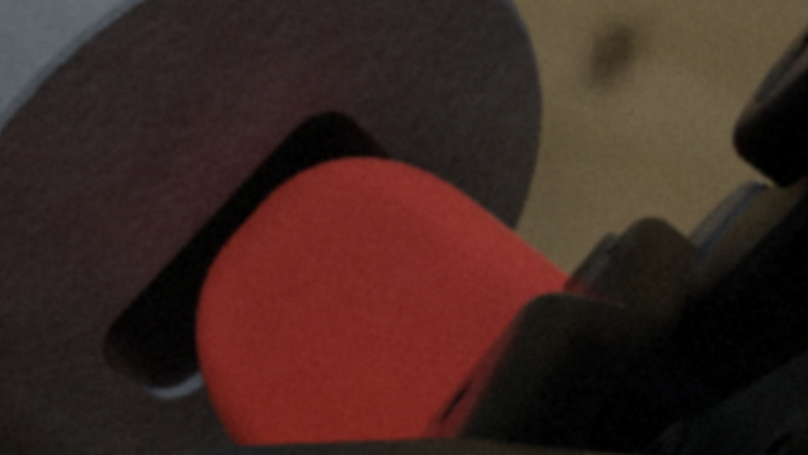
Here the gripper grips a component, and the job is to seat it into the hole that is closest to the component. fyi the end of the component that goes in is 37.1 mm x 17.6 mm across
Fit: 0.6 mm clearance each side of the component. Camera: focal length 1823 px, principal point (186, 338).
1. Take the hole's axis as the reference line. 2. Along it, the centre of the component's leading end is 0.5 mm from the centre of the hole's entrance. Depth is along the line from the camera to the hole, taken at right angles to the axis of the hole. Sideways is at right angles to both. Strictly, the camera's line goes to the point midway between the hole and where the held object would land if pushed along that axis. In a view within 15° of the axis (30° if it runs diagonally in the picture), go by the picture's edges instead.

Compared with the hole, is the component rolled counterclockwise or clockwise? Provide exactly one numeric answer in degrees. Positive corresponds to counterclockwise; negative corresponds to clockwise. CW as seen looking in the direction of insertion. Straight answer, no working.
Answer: 1
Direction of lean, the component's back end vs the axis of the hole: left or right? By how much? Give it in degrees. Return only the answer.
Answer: 0°
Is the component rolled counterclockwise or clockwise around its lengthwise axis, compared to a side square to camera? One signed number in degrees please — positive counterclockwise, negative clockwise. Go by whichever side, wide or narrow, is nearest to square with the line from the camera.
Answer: 6
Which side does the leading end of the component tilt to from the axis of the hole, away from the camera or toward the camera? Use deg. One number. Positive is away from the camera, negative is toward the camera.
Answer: 0
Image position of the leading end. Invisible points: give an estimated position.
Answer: (278, 239)
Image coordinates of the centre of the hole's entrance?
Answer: (249, 260)
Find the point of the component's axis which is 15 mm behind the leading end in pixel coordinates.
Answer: (352, 318)
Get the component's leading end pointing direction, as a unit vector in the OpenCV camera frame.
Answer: [-0.49, -0.59, 0.64]
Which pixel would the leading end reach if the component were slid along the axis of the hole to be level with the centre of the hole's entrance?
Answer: (276, 237)
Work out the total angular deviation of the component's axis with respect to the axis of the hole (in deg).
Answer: 1
